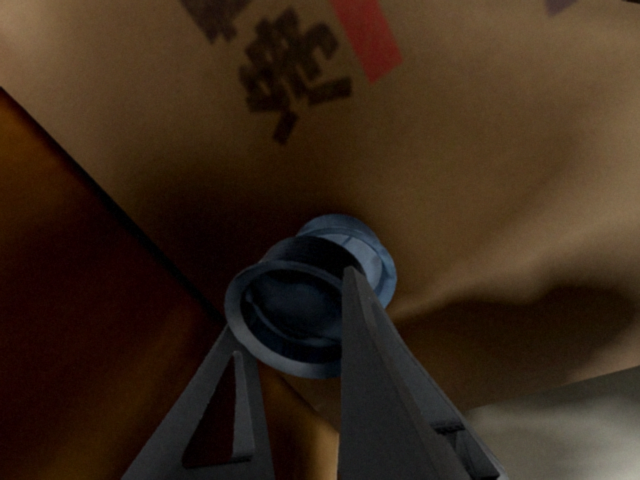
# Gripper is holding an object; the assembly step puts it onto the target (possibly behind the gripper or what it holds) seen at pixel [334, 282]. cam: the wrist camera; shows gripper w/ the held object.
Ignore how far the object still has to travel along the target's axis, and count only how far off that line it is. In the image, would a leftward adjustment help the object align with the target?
No

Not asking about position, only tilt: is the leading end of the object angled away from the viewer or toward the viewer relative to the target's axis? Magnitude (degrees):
3.7 deg toward

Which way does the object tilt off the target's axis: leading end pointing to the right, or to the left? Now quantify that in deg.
7.2 deg right

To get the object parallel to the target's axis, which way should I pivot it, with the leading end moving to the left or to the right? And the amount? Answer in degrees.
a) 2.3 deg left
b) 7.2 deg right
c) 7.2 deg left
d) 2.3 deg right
c

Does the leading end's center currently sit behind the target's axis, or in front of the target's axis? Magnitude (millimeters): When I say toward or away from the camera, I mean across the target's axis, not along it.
1 mm in front

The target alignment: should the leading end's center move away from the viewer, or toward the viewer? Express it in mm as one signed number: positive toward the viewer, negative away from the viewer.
-1
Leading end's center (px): [313, 283]
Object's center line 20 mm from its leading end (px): [304, 305]
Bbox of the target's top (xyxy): [275, 226, 397, 328]
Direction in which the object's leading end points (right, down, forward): [0.22, -0.46, 0.86]
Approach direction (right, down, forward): [0.09, -0.43, 0.90]
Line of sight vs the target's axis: 35.1 deg
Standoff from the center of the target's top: 5 mm
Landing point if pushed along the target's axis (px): [314, 278]
